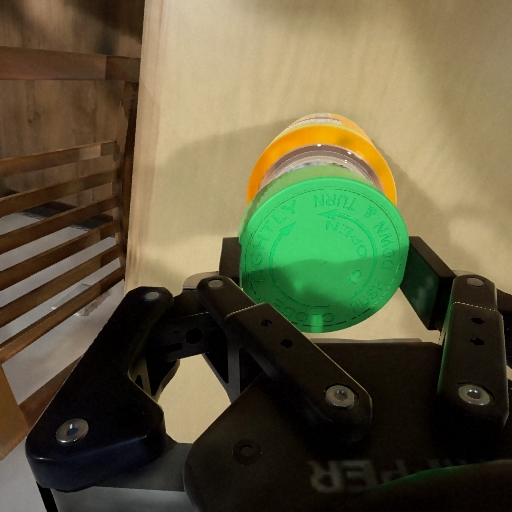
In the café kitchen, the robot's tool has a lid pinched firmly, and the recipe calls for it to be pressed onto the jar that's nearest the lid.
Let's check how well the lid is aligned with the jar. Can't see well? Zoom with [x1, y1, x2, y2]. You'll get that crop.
[220, 100, 500, 380]
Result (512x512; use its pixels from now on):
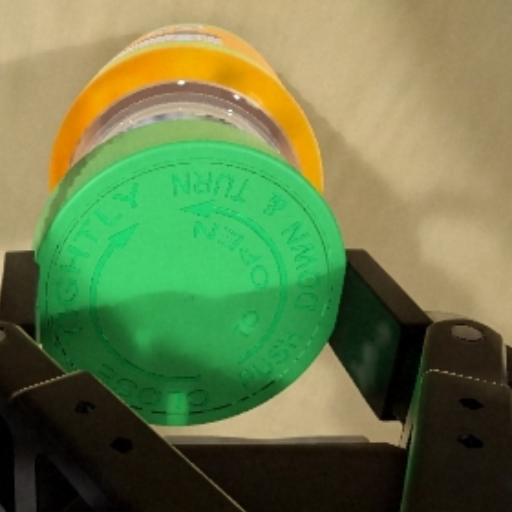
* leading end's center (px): [175, 264]
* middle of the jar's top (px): [179, 224]
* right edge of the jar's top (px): [293, 235]
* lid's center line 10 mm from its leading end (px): [182, 281]
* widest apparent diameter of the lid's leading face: 292 px
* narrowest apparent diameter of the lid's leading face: 261 px
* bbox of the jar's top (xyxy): [71, 112, 294, 322]
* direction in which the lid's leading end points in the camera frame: [-0.02, -0.42, 0.91]
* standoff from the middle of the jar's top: 30.1 mm
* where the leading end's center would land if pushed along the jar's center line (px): [179, 224]
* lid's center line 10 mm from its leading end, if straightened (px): [173, 280]
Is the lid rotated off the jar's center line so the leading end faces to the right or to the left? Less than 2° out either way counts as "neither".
left
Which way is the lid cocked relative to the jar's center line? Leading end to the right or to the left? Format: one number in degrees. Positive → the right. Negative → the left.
-11
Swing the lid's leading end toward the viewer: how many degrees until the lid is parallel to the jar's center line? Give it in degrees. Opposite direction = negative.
-1
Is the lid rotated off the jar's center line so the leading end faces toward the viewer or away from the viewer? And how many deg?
1° toward
